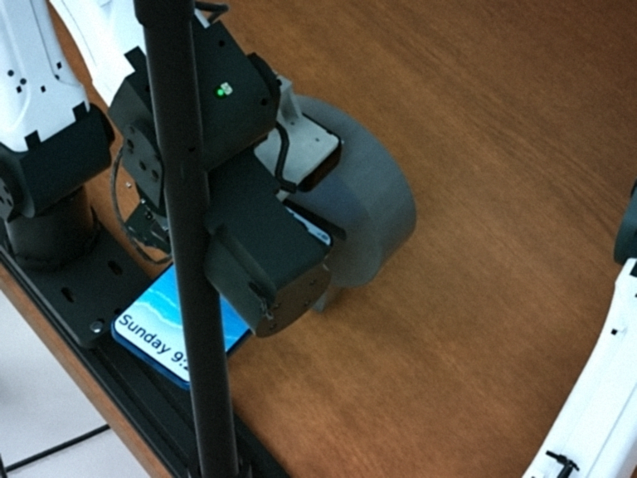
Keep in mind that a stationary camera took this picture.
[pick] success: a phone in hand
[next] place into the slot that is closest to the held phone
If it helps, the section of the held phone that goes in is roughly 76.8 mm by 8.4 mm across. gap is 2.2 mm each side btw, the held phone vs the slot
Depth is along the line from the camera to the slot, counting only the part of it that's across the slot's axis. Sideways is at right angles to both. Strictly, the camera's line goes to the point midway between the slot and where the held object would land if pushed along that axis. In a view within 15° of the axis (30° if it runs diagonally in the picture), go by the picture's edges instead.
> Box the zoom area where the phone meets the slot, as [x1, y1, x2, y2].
[30, 60, 400, 430]
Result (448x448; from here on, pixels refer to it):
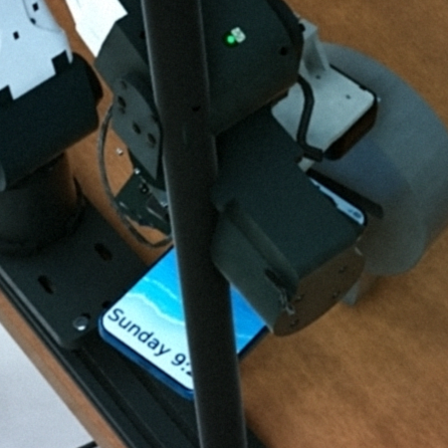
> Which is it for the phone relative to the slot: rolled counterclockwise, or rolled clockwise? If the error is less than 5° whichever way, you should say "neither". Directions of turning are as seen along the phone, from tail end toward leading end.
clockwise
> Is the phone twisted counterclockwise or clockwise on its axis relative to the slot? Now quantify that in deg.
8° clockwise
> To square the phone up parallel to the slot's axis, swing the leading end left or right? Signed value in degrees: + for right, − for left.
-1
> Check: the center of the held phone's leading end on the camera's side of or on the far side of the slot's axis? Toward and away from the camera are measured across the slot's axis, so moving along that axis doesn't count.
camera's side
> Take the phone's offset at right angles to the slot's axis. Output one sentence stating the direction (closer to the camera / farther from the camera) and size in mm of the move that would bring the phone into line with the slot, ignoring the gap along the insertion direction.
Move it 2.3 mm farther from the camera.
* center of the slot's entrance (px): (326, 183)
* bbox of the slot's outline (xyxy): [271, 146, 383, 221]
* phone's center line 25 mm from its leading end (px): (296, 212)
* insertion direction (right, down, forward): [0.60, -0.63, 0.50]
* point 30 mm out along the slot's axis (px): (295, 216)
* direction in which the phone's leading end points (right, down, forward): [0.62, -0.61, 0.50]
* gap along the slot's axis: 4.2 mm
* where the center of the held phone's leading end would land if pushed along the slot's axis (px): (328, 182)
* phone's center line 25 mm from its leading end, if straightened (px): (297, 213)
